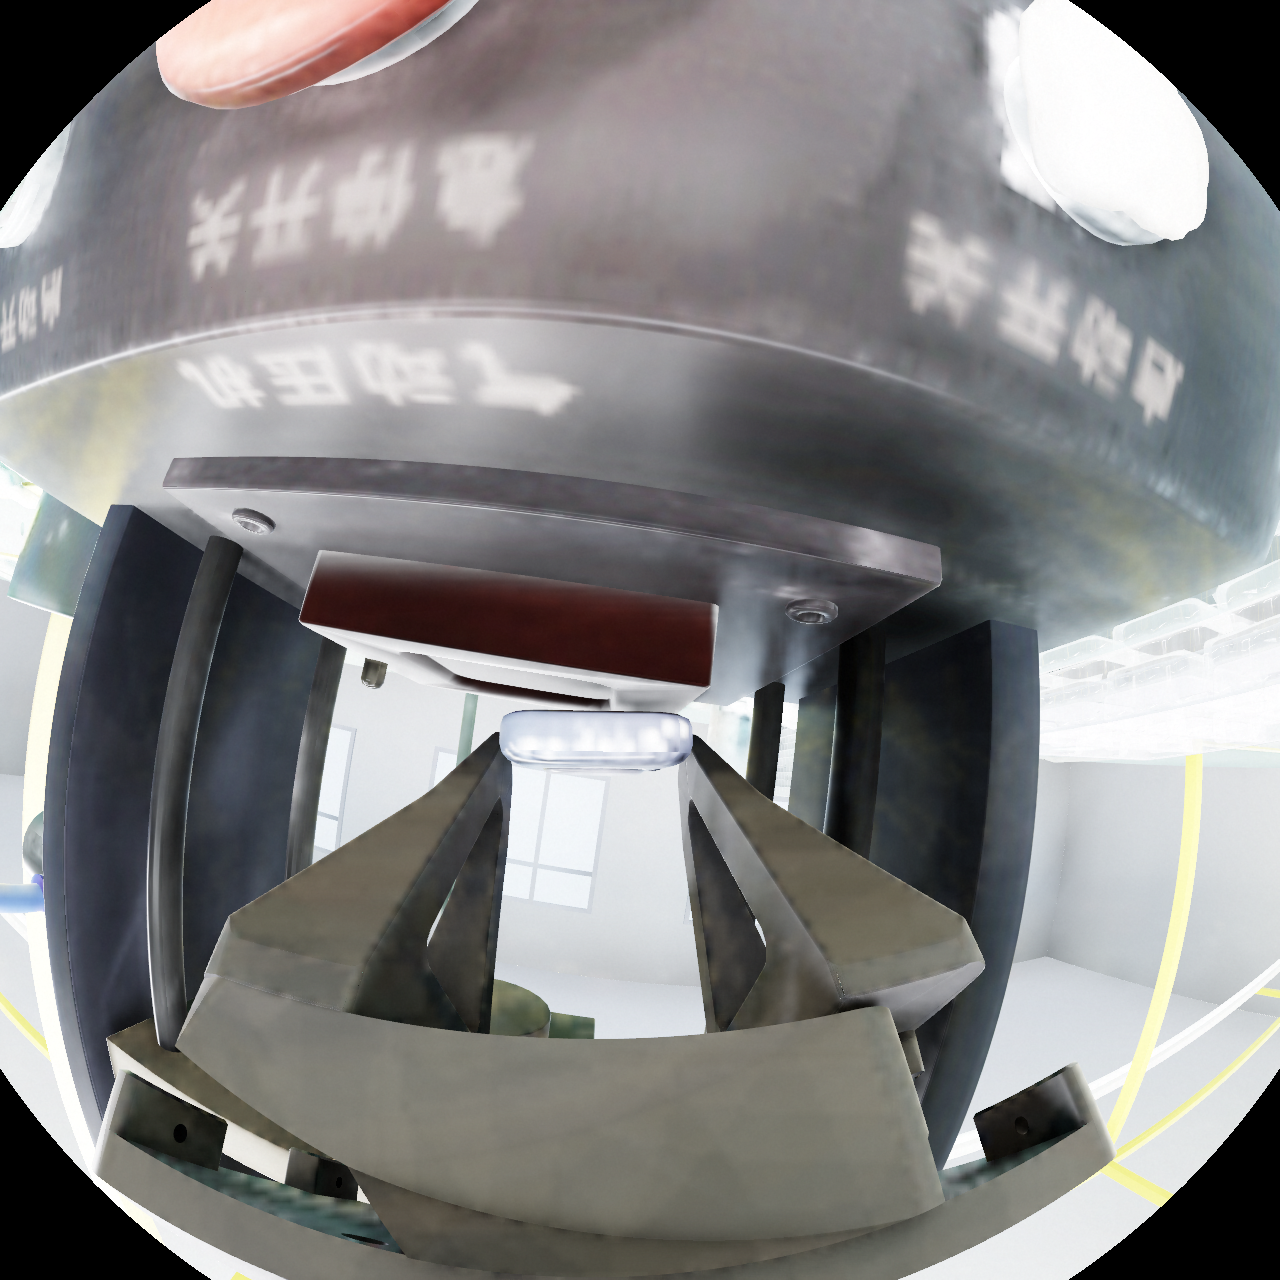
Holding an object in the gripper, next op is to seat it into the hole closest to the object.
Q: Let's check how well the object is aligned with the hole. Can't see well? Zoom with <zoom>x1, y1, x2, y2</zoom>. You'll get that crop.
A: <zoom>250, 380, 890, 1020</zoom>
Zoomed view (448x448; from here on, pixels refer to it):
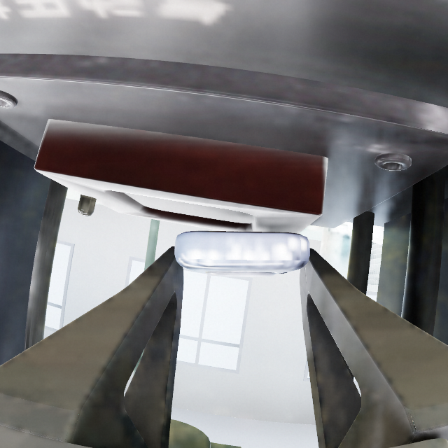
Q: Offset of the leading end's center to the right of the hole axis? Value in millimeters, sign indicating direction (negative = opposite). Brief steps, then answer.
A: Leading end at (241, 240), hole at (187, 214)
Gap along the axis ≈ 6.3 mm
Pushed straight in, it lands at (244, 221)
Its miss has a component of 57.0 px right
Scale that way ≈ 2.98 px/mm
Offset = 57.0 / 2.98 = 19.1 mm
So: 19.1
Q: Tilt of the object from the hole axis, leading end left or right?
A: left
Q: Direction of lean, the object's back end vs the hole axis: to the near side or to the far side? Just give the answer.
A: near side
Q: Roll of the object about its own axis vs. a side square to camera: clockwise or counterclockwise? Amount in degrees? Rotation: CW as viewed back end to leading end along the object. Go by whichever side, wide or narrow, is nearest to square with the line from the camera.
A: clockwise, 2°
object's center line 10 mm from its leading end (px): (240, 271)
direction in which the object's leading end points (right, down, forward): [0.00, -0.96, 0.28]
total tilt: 8°
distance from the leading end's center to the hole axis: 20.8 mm
